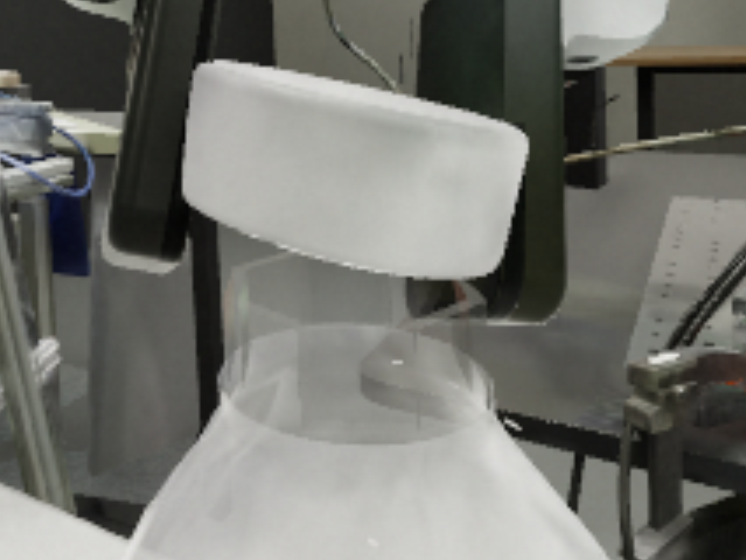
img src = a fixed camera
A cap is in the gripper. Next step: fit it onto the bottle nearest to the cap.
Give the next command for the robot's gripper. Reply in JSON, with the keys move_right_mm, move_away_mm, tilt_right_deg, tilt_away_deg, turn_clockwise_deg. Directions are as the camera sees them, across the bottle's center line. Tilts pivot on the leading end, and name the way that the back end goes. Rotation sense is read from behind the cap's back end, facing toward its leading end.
{"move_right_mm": 1.5, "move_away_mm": 2.1, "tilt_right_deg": -15, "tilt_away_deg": -2, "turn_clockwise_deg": 0}
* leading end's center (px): (327, 220)
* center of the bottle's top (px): (346, 282)
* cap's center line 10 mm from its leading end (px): (351, 113)
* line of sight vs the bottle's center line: 71°
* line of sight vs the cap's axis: 78°
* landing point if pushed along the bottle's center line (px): (330, 290)
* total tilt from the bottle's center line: 15°
